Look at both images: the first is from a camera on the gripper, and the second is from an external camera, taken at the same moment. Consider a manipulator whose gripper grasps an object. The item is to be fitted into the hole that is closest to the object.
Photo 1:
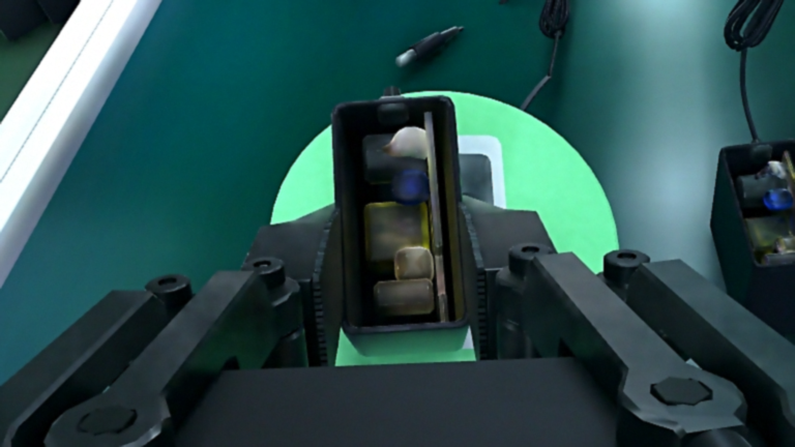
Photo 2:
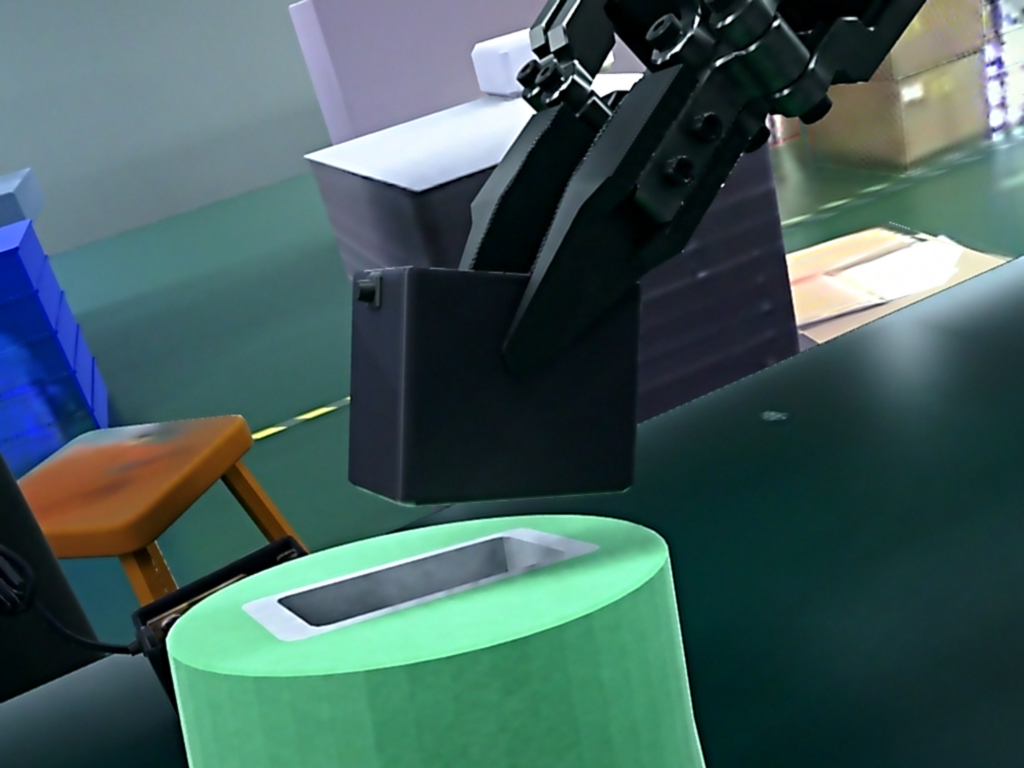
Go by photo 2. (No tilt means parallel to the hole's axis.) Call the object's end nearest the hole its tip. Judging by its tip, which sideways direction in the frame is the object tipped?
Left

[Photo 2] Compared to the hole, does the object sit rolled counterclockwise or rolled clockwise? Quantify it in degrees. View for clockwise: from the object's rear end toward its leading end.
Counterclockwise, 3°

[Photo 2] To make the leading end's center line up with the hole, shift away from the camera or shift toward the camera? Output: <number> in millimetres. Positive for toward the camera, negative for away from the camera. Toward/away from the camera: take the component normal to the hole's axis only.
-6

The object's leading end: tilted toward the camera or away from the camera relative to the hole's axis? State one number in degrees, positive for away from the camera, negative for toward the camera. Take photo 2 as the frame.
0

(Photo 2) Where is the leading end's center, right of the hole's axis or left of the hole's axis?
Right
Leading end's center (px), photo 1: [404, 254]
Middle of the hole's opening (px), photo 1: [444, 235]
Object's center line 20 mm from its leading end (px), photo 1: [402, 234]
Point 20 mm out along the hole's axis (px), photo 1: [451, 201]
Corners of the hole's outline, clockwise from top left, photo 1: [391, 153], [490, 153], [502, 325], [394, 325]
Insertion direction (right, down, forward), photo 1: [-0.03, 0.43, 0.90]
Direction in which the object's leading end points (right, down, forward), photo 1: [0.04, 0.27, 0.96]
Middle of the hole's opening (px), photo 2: [421, 576]
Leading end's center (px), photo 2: [492, 489]
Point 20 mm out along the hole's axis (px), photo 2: [404, 475]
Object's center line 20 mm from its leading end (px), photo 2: [495, 383]
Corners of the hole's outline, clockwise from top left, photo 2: [273, 599], [504, 535], [571, 552], [315, 629]
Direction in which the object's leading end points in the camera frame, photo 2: [-0.03, 1.00, 0.05]
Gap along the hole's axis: 15 mm
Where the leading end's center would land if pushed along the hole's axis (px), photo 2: [505, 568]
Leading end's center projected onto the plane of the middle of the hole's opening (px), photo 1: [402, 277]

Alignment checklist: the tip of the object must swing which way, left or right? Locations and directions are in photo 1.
left
